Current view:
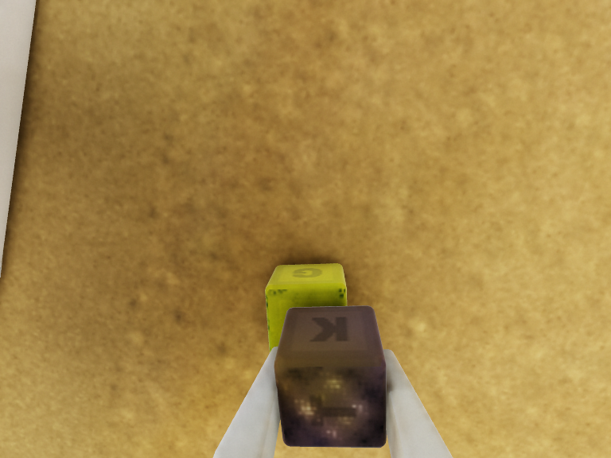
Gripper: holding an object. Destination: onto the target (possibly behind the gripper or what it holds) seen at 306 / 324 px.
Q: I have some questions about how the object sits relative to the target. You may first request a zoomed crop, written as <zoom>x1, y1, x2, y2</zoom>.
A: <zoom>210, 198, 470, 458</zoom>
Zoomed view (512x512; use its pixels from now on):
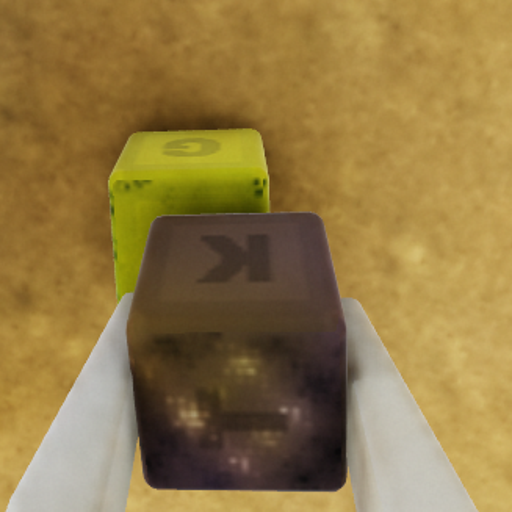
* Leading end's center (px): (239, 281)
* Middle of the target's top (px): (190, 249)
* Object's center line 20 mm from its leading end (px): (239, 346)
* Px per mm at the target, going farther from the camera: 4.1
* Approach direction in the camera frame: [0.06, -0.17, 0.98]
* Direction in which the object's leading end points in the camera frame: [0.08, -0.30, 0.95]
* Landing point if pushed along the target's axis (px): (239, 271)
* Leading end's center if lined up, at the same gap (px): (189, 259)

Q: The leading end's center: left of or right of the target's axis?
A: Right

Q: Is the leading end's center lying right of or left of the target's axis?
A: Right

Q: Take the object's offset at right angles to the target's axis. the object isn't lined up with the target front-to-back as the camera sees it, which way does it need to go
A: forward, toward the camera

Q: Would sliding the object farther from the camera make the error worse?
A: Yes

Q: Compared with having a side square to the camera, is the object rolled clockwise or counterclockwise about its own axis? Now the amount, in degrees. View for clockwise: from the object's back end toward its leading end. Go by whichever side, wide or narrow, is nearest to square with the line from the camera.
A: 3.0° counterclockwise

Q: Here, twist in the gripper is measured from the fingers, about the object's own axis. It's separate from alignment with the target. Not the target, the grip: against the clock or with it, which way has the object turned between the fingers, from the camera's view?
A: against

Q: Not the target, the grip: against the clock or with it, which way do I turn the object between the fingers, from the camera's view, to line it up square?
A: with

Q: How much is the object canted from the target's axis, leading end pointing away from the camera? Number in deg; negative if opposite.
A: -7.7
